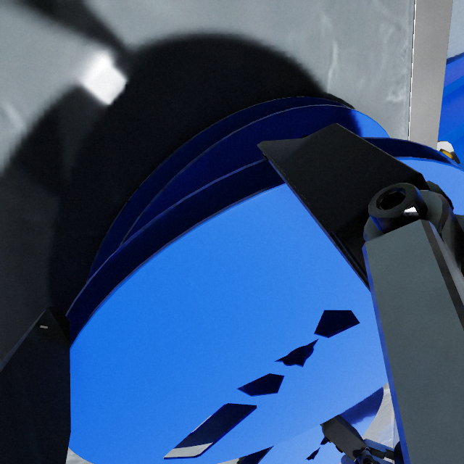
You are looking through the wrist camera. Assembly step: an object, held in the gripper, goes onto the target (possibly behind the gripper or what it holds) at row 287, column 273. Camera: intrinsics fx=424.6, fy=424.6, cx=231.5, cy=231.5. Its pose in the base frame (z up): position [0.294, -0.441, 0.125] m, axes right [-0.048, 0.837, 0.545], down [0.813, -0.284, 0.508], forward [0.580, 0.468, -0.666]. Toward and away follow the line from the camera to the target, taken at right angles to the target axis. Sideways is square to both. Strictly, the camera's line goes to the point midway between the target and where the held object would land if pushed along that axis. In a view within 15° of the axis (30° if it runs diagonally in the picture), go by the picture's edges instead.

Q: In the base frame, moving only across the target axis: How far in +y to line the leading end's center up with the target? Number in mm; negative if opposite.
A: 18

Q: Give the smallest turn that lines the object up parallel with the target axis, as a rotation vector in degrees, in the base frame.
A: [-12, -7, 0]

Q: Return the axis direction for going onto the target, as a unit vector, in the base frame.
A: [0.00, 0.00, -1.00]

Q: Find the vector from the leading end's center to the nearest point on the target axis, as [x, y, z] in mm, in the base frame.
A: [7.8, 18.1, 0.0]

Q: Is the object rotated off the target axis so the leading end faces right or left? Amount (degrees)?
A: right, 13.2°

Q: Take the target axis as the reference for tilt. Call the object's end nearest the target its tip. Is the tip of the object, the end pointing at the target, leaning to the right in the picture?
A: Yes

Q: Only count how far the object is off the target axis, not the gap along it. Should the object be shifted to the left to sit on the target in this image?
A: No

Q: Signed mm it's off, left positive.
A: 10 mm

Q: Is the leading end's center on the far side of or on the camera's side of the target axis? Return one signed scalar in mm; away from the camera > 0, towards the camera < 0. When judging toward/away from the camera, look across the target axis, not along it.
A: -17
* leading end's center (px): (285, 331)
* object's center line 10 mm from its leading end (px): (296, 352)
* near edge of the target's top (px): (173, 178)
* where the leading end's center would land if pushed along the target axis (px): (244, 288)
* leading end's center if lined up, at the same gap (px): (315, 327)
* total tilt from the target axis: 13.3°
